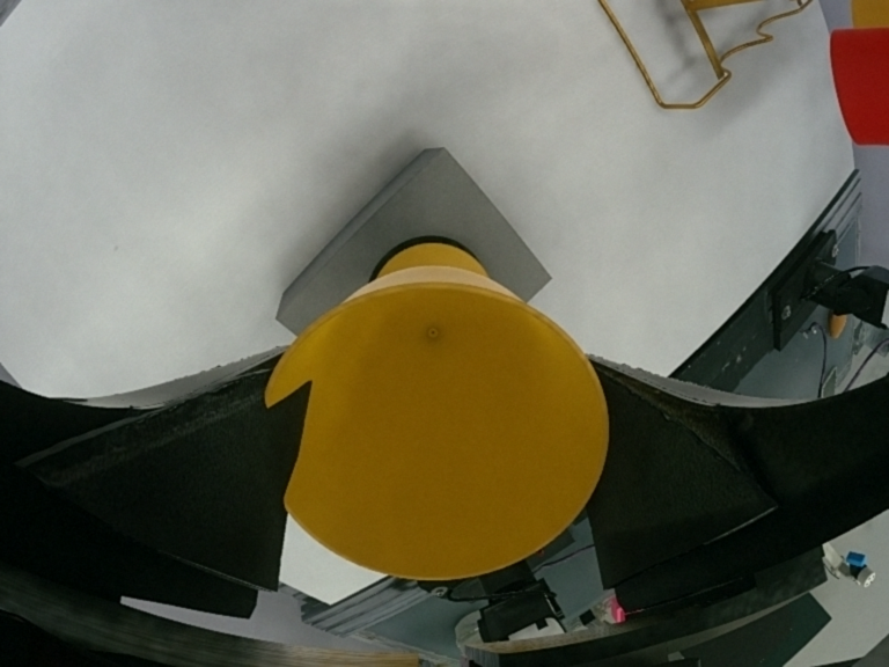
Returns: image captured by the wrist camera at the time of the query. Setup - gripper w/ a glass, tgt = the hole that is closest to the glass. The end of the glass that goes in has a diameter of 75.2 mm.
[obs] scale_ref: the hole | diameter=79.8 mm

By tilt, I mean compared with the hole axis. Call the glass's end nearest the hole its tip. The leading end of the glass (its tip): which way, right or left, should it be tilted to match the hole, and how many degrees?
Left, 14°

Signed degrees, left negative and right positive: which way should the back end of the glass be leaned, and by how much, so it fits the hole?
+14°

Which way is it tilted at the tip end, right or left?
right

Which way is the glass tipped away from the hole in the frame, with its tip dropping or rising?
dropping
